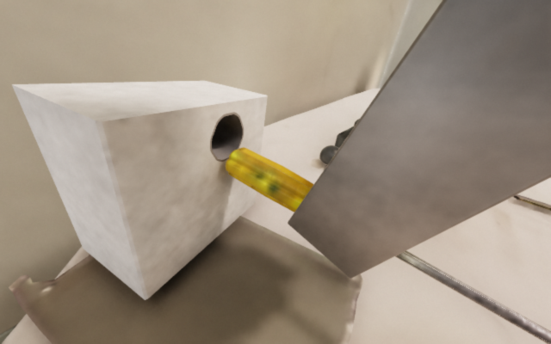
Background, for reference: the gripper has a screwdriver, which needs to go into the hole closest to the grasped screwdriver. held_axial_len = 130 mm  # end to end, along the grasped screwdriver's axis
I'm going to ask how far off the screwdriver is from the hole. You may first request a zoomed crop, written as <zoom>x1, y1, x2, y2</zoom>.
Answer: <zoom>170, 100, 330, 260</zoom>
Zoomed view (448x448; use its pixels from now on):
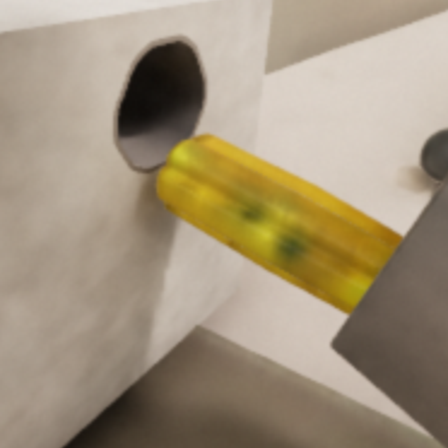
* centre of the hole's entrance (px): [164, 108]
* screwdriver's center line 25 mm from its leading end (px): [327, 251]
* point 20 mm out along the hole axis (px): [294, 153]
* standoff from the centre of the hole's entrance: 2.5 mm
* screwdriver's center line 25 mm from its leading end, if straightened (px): [340, 231]
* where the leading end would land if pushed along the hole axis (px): [167, 163]
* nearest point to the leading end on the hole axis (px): [179, 113]

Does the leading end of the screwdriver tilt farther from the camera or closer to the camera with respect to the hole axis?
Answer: farther

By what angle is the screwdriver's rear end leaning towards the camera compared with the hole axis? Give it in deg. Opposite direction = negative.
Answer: +4

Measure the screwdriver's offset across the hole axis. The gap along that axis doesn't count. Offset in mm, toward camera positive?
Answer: -5.0 mm

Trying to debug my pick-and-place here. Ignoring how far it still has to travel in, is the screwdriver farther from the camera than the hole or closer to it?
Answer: Farther

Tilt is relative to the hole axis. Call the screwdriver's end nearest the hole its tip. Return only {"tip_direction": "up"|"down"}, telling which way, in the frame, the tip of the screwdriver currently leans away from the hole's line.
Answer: {"tip_direction": "up"}

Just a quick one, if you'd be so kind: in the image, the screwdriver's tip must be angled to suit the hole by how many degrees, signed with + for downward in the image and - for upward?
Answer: +7°
